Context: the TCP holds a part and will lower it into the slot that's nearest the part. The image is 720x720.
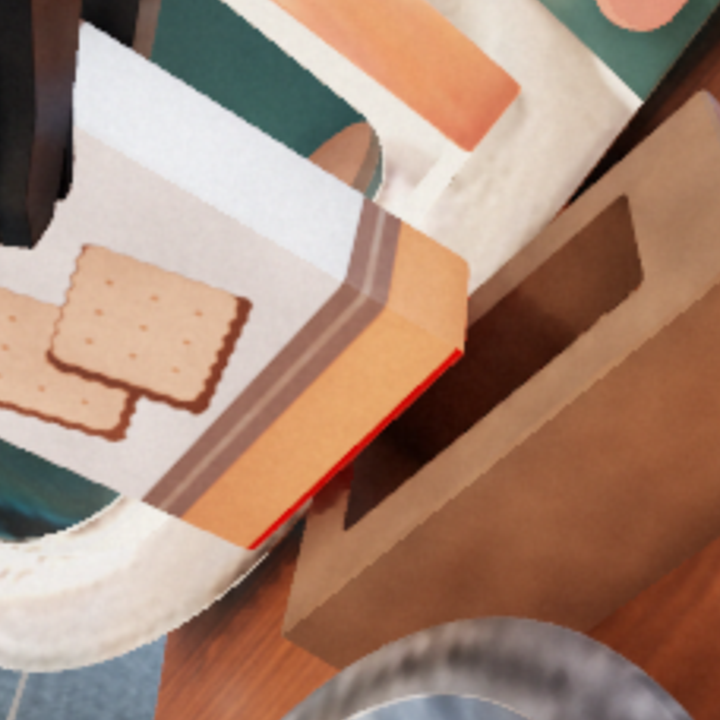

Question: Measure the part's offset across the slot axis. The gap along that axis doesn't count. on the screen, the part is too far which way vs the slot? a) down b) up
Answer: a
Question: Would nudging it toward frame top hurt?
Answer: No
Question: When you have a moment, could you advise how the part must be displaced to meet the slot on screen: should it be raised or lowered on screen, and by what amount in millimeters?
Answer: Raised, 14 mm
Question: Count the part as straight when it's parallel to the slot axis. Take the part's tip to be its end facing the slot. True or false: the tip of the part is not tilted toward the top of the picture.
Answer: False
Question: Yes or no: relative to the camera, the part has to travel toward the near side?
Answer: Yes
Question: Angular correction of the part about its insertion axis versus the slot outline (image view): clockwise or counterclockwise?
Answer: counterclockwise
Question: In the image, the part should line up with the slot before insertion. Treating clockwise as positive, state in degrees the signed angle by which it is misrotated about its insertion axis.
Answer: +5°
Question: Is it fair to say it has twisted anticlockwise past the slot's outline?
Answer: No
